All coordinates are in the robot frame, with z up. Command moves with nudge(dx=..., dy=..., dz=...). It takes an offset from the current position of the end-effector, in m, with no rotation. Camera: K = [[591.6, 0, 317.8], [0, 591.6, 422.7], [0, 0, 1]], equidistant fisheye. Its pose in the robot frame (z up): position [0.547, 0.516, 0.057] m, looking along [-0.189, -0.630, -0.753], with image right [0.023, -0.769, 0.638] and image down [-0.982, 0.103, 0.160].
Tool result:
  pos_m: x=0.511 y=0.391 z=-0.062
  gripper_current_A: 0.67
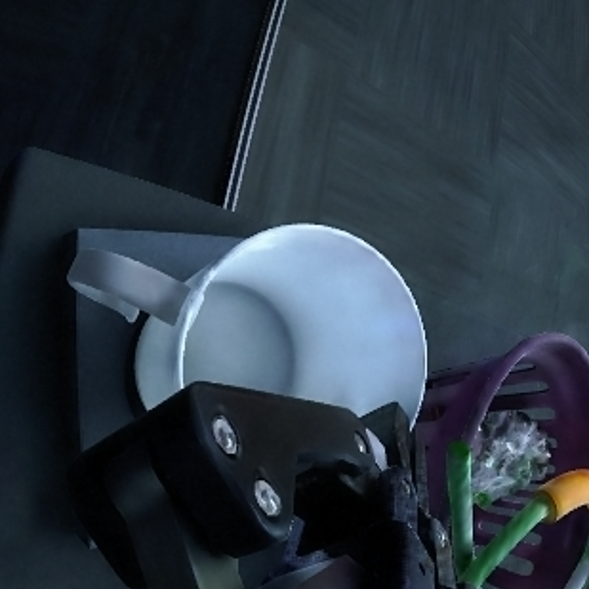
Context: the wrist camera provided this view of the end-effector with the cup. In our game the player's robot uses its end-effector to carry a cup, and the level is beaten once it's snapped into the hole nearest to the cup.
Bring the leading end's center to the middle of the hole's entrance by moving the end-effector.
nudge(dx=-0.003, dy=0.001, dz=-0.010)
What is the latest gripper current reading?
0.67 A
